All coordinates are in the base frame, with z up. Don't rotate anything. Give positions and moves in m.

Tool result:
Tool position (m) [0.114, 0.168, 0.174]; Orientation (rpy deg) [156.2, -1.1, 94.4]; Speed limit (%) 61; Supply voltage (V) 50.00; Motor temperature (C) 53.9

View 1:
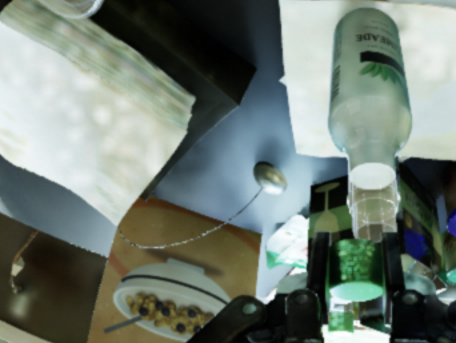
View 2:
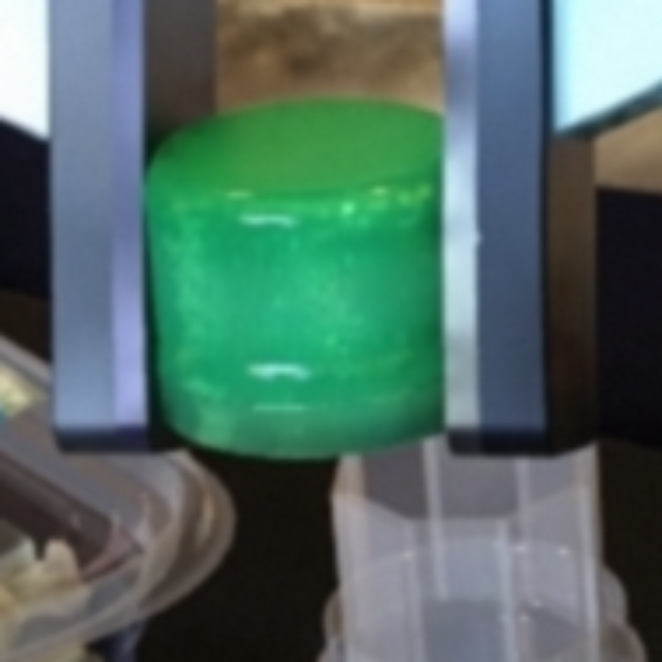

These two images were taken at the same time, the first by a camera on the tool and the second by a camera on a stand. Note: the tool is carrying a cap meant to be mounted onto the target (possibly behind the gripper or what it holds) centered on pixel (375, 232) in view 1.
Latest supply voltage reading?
50.00 V
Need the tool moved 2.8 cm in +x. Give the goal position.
[0.142, 0.168, 0.174]
